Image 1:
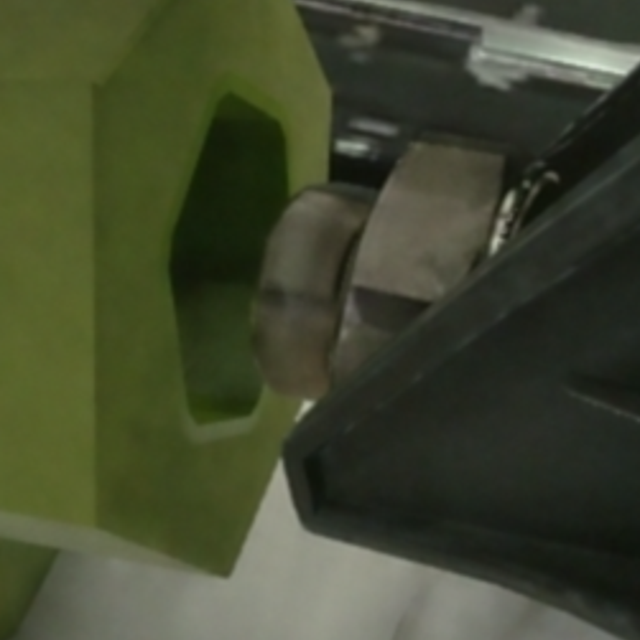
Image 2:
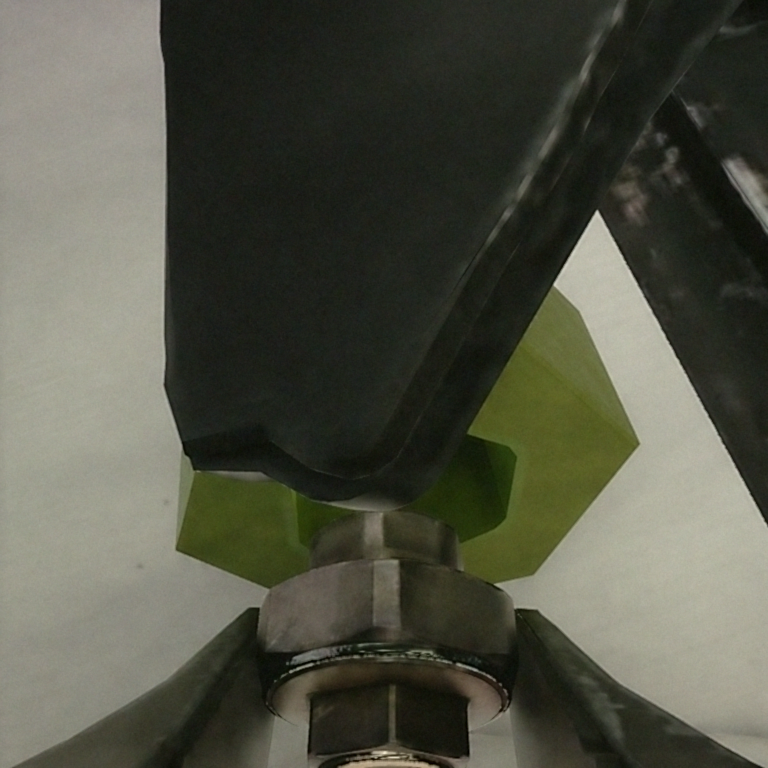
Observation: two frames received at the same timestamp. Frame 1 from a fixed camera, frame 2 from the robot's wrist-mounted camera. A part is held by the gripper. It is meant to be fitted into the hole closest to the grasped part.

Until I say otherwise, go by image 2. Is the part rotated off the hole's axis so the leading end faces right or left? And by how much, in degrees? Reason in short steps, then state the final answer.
Leading end at [387, 542]
30 mm back along its center line: [386, 715]
If it were straight, that would be at [413, 709]
The difference has a component of 27.7 px left
At about 6.51 px/mm, that's 27.7 / 6.51 = 4.3 mm
Its tail end leans asin(4.3 / 30) = 8° that way, so its leading end points right
=> right, 8 deg
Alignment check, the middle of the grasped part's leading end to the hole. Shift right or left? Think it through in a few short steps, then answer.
Leading end at [387, 542], hole at [404, 500]
Gap along the axis ≈ 8.9 mm
Pushed straight in, it lands at [381, 502]
Its miss has a component of 22.8 px left
Scale that way ≈ 5.34 px/mm
Offset = 22.8 / 5.34 = 4.3 mm
=> right
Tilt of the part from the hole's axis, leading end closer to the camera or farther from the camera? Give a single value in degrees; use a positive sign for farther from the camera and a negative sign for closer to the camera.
-3
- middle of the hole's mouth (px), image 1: [240, 265]
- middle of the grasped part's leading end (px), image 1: [294, 284]
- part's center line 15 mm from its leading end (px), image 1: [407, 310]
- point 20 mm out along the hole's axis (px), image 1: [390, 279]
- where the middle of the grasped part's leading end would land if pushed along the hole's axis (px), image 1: [228, 278]
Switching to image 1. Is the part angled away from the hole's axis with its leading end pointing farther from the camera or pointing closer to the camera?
farther
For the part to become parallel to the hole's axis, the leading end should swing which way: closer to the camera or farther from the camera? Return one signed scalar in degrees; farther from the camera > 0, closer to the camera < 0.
-5
